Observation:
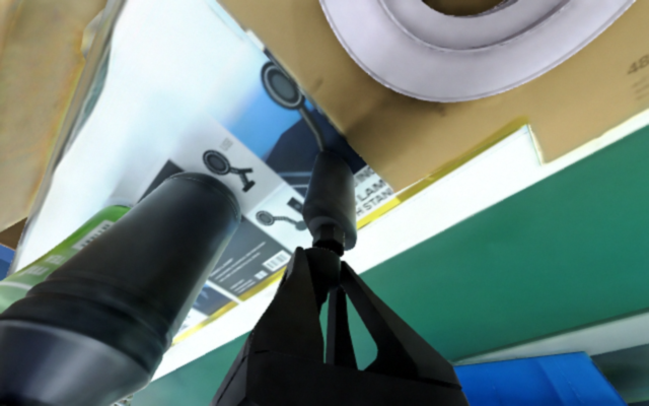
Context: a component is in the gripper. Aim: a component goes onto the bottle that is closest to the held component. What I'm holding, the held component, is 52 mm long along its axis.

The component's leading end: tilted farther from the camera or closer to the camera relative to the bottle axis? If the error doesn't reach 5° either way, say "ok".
Closer
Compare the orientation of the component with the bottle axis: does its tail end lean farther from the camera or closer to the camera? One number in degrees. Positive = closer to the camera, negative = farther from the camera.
-14
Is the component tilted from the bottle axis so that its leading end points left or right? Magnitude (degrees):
0°
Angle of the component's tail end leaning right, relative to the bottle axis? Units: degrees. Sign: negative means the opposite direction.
0
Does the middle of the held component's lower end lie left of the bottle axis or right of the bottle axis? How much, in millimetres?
5.0 mm left
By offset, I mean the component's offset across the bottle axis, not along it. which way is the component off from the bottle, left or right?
left
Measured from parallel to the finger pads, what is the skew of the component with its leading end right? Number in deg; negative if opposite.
0
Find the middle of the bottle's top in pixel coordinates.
(328, 250)
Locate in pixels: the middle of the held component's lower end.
(318, 258)
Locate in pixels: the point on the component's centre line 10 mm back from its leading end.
(316, 274)
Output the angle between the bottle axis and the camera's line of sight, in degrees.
46
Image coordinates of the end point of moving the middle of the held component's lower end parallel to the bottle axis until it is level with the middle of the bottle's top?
(320, 248)
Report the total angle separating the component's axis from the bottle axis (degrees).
14
